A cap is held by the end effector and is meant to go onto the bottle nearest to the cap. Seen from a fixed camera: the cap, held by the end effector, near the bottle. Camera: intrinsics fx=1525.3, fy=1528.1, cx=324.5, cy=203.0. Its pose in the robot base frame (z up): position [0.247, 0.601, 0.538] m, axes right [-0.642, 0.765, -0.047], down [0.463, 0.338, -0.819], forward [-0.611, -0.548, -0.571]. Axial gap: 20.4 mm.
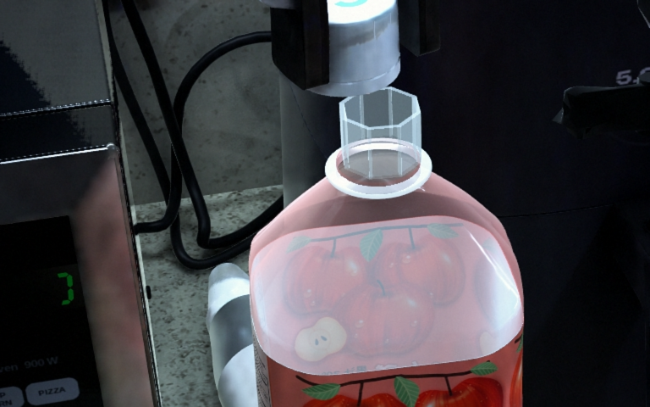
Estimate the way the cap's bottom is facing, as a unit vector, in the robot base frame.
[0.00, -0.01, -1.00]
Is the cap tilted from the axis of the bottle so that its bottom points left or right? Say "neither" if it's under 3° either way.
neither
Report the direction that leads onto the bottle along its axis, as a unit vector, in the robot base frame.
[0.00, 0.00, -1.00]
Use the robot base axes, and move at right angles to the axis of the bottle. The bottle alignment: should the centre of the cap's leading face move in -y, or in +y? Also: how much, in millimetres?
-y, 1 mm
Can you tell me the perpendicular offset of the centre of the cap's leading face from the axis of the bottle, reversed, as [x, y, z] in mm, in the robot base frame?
[-15.5, -0.6, 0.0]
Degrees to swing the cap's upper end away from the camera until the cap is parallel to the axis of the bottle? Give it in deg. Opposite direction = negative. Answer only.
0
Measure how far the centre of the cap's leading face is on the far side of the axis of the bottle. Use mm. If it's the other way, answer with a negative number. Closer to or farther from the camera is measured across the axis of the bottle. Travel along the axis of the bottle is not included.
-12
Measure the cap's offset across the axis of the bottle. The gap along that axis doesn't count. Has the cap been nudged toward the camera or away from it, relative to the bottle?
Toward it
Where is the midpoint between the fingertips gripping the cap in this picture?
(356, 58)
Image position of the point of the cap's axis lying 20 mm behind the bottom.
(343, 7)
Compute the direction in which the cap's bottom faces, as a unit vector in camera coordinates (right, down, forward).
[0.04, 0.82, 0.57]
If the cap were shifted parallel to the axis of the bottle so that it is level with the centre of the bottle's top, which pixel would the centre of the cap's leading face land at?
(348, 130)
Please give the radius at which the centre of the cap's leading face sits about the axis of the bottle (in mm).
16 mm
